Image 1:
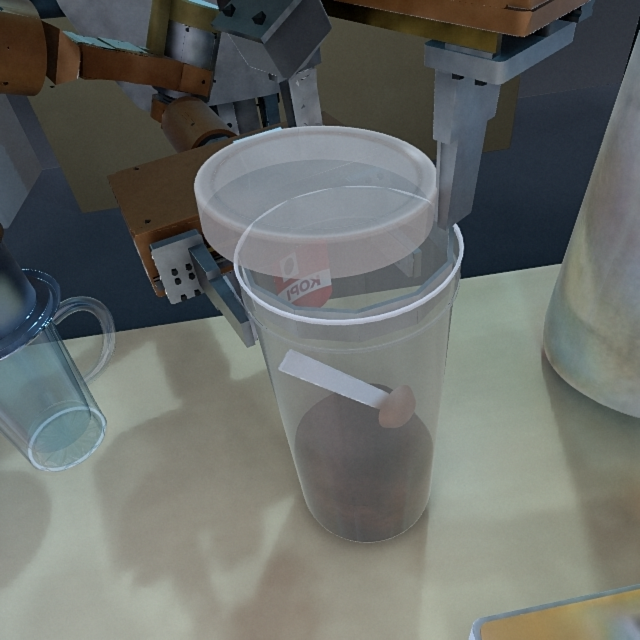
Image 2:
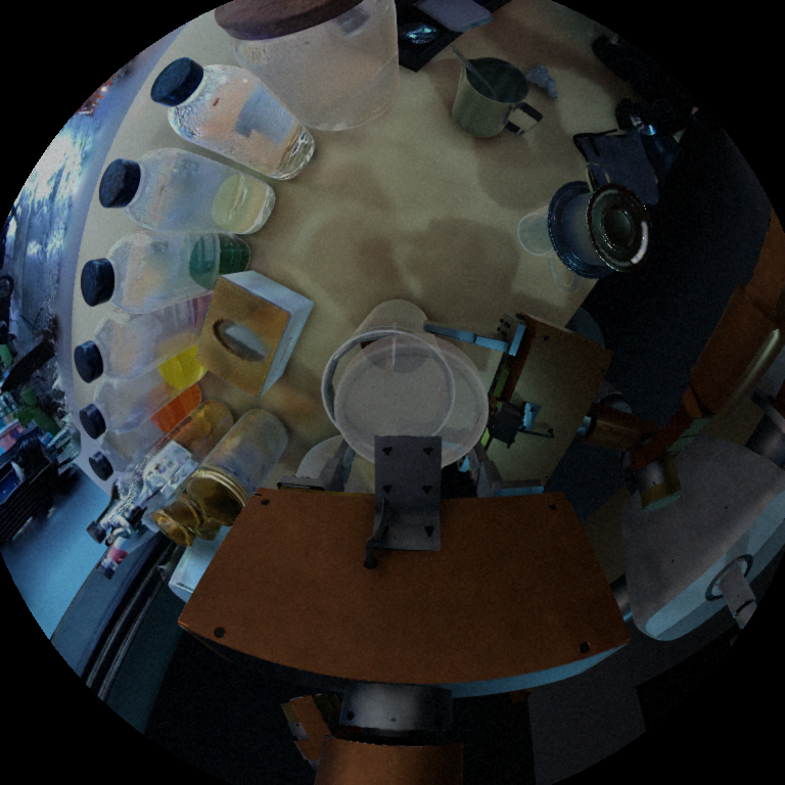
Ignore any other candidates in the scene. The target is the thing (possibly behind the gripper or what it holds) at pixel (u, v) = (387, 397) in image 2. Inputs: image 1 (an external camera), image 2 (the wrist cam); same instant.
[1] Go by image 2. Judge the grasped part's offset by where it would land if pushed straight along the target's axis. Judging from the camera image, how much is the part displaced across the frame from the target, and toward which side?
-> 16 mm toward the right
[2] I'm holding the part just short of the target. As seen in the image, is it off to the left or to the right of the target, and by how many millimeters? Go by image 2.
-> To the right, 16 mm
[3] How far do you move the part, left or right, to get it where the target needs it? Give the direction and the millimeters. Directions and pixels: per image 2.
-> 16 mm left
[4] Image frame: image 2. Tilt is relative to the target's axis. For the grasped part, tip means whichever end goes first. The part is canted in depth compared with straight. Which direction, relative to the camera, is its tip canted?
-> Toward the camera
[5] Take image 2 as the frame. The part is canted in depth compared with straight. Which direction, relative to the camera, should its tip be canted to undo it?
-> Away from the camera
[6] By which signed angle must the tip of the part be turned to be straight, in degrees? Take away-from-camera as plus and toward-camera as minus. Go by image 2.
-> +5°
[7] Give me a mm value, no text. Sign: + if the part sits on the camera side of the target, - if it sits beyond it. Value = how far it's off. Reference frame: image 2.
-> 1
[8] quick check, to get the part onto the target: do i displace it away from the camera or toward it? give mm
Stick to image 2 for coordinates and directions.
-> away from the camera, 1 mm
